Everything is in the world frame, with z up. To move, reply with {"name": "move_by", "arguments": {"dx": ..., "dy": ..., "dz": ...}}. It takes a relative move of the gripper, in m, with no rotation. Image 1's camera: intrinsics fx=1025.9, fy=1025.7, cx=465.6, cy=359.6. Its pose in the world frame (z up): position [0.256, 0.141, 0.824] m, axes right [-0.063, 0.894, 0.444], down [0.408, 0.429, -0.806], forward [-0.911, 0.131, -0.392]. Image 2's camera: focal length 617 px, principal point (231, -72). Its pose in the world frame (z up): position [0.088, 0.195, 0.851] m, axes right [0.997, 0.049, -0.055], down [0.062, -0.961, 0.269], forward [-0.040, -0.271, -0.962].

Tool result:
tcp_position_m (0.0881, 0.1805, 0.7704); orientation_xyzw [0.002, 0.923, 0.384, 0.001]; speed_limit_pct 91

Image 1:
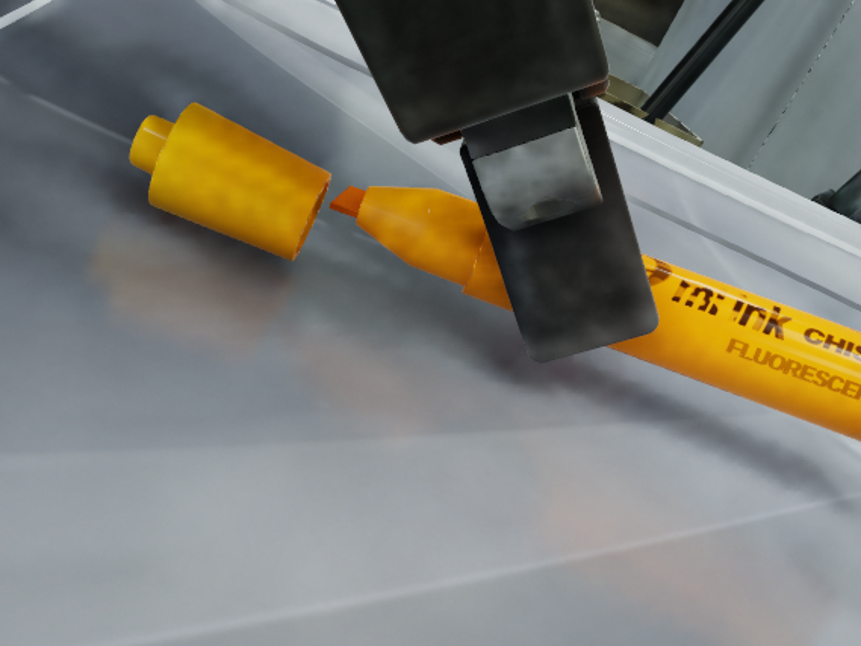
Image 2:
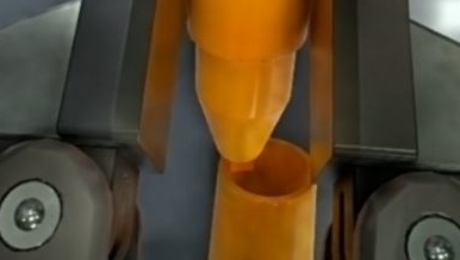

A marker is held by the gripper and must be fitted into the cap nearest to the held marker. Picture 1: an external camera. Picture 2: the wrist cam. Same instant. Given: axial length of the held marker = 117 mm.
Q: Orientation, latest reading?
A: [0.002, 0.923, 0.384, 0.001]

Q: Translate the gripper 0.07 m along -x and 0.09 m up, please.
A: {"name": "move_by", "arguments": {"dx": -0.0700, "dy": 0.0000, "dz": 0.0900}}

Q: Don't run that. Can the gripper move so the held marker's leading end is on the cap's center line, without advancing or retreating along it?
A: {"name": "move_by", "arguments": {"dx": 0.0043, "dy": 0.0001, "dz": -0.0033}}
